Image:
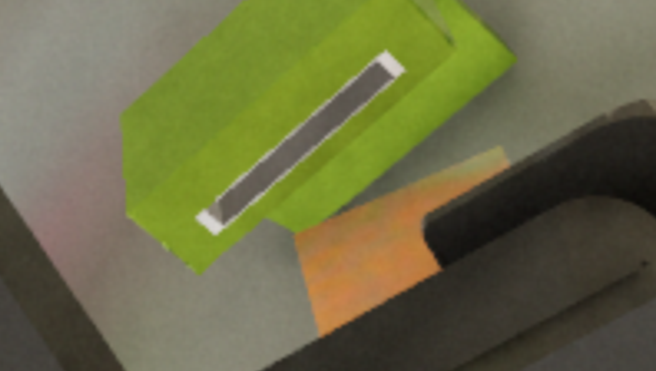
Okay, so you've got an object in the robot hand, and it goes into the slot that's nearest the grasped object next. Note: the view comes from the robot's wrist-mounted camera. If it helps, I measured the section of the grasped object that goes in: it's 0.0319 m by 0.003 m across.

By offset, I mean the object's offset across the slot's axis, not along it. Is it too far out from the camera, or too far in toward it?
Too far out from the camera, 11.0 mm.
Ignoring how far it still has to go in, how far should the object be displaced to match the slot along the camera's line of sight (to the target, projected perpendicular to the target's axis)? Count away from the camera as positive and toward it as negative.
-11.0 mm
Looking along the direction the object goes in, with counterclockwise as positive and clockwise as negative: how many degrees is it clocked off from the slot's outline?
-17°
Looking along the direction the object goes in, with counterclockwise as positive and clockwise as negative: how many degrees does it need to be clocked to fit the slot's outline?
17°
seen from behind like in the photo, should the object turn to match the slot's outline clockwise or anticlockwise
anticlockwise
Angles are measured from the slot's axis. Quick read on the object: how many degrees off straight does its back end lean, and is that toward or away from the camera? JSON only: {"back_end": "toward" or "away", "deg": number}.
{"back_end": "away", "deg": 10}
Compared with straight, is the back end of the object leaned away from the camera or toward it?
Away from the camera
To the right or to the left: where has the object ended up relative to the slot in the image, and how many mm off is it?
To the right, 11.3 mm
